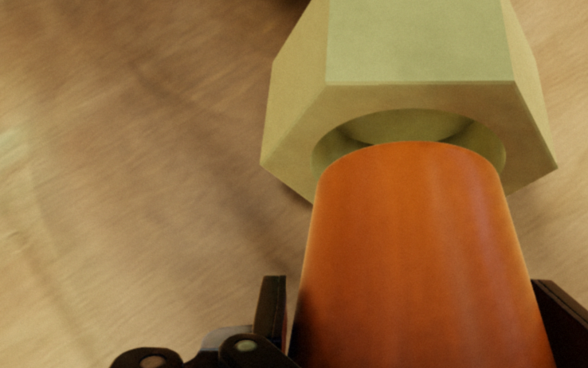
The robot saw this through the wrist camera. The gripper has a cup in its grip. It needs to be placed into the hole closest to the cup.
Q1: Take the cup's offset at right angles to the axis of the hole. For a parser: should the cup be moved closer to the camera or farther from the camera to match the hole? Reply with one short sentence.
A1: It should be moved farther from the camera.
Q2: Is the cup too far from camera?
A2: No
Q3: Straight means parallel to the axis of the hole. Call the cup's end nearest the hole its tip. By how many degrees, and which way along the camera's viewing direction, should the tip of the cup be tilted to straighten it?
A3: 5° away from the camera
